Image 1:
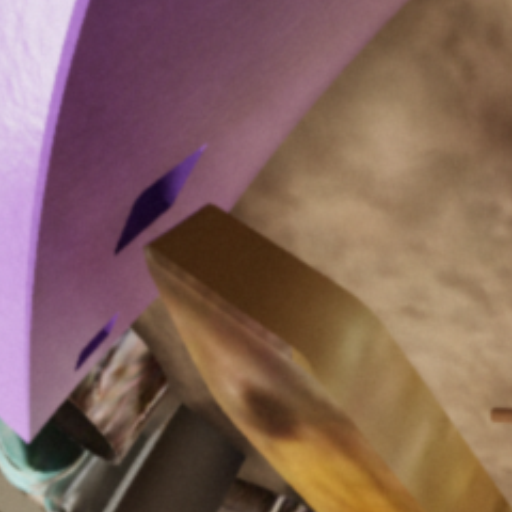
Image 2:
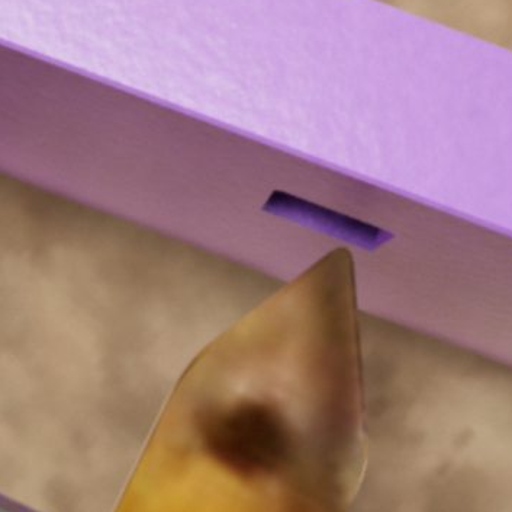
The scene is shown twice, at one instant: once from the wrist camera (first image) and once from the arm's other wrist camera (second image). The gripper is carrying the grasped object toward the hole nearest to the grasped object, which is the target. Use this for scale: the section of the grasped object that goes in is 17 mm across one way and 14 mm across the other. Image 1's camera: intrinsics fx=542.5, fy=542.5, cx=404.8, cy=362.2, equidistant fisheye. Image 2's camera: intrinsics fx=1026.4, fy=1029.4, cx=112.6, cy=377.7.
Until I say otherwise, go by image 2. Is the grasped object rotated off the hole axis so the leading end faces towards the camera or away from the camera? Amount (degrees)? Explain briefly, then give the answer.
If it were straight, the grasped object would be seen about 78° from end-on
It's seen about 71° from end-on
Its back end leans 78 - 71 = 7° towards the camera, so its leading end points away from the camera
So: 7° away
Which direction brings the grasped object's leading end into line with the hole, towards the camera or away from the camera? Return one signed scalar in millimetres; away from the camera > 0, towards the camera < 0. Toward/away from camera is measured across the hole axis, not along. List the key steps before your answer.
Image 2: leading end at (335, 258), hole at (325, 221)
Image 1: leading end at (174, 224), hole at (156, 201)
Let g be the gap along the axis, d the offset away from image 2's camera, and s the offset to the right in image 2
s ≈ 3.3 mm
In image 2 it looks 4.6 mm out along the axis: 0.97 g + 0.23 d = 4.6
In image 1 it looks 0.6 mm across the axis (down is positive): -0.9 d - 0.44 s = 0.6
Solving: g = 5.3 mm, d = -2.3 mm
So: 2.3
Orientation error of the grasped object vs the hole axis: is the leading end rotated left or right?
right
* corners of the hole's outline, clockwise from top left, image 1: (136, 196), (208, 142), (171, 206), (111, 259)
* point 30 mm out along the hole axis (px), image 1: (294, 331)
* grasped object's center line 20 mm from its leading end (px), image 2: (279, 379)
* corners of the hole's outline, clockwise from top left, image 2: (275, 188), (397, 234), (371, 251), (260, 209)
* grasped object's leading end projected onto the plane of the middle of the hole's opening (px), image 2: (348, 225)
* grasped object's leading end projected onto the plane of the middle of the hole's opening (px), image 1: (149, 201)
